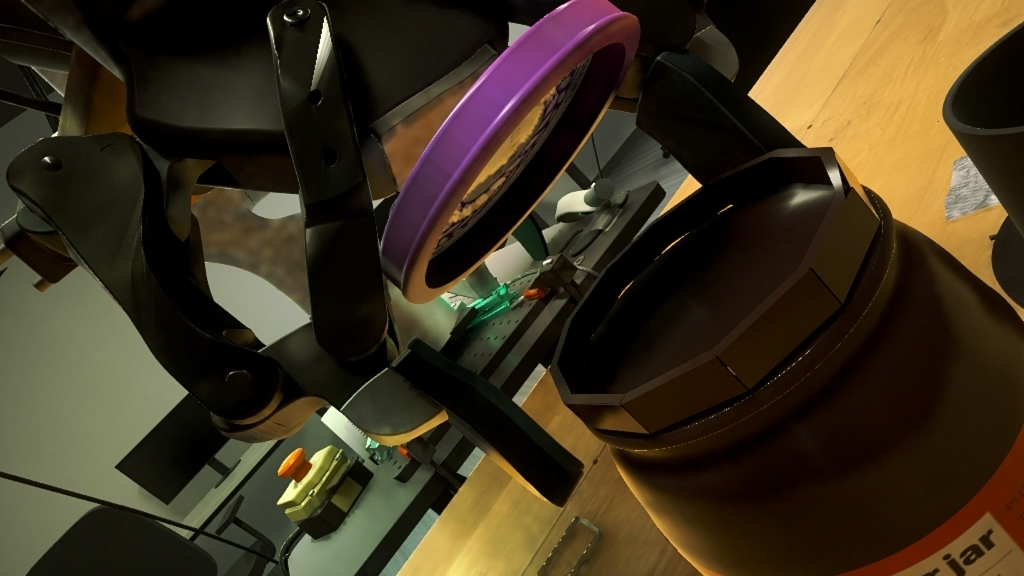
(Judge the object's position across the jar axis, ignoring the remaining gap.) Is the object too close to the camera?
No.

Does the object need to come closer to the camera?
Yes.

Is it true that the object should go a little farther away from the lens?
No

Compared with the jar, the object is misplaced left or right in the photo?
Left

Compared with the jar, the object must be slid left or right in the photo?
Right

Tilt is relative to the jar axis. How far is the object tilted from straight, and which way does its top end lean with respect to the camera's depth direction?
17 degrees, top end away from the camera

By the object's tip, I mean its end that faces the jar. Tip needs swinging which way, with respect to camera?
Away from the camera.

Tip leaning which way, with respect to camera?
Toward the camera.

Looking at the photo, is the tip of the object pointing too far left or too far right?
It's pointing too far right.

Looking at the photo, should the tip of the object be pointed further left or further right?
It should be pointed further left.

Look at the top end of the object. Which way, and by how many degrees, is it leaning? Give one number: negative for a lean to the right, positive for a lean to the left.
+7°
